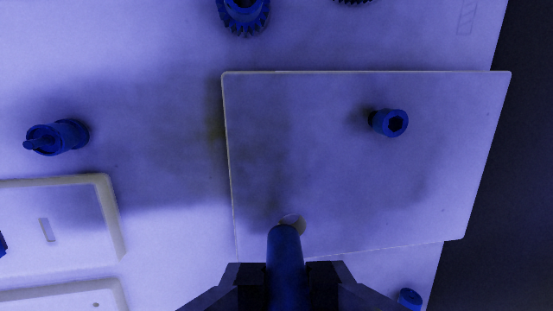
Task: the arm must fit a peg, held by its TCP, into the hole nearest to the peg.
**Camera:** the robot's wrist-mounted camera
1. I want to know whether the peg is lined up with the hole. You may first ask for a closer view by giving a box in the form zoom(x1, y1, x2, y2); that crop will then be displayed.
zoom(210, 161, 360, 311)
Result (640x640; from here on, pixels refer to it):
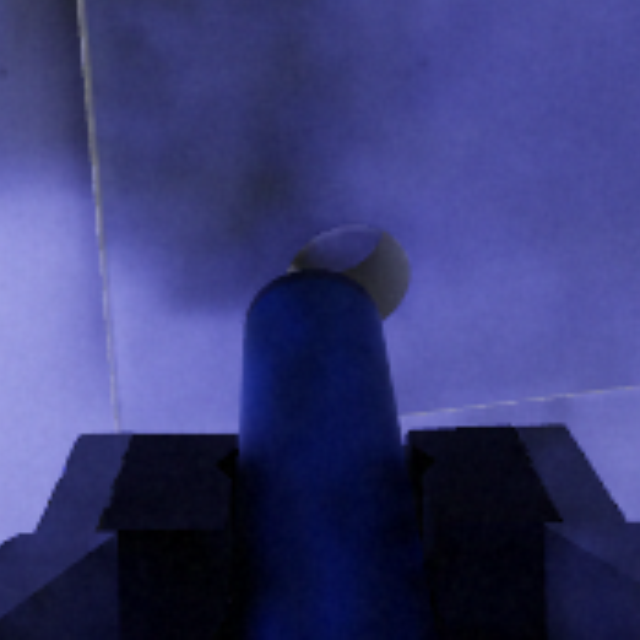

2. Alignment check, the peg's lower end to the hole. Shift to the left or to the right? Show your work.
Leading end at [312, 325], hole at [349, 281]
Gap along the axis ≈ 12.2 mm
Pushed straight in, it lands at [296, 264]
Its miss has a component of 45.2 px to the left
Scale that way ≈ 7.61 px/mm
Offset = 45.2 / 7.61 = 5.9 mm
So: right

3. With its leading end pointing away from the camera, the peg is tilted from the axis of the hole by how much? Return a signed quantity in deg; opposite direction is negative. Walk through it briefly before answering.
If it were straight, the peg would be seen about 40° from end-on
It's seen about 38° from end-on
Its back end leans 40 - 38 = 2° nearer to the camera, so its leading end points further from the camera
So: 2

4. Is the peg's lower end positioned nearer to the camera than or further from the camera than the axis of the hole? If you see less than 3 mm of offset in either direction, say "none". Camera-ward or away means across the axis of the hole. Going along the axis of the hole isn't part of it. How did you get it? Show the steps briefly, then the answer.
Leading end at [312, 325], hole at [349, 281]
Gap along the axis ≈ 12.2 mm
Pushed straight in, it lands at [296, 264]
Its miss has a component of 32.7 px nearer to the camera
Scale that way ≈ 6.4 px/mm
Offset = 32.7 / 6.4 = 5.1 mm
So: nearer

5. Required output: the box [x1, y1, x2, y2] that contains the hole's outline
[286, 226, 410, 335]

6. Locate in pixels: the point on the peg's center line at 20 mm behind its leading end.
[319, 462]

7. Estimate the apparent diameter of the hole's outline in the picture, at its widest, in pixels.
126 px

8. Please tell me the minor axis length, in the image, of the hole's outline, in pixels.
105 px

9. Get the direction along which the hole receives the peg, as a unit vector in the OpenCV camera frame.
[-0.14, -0.29, 0.95]

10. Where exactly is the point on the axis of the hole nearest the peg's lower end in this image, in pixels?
[370, 343]
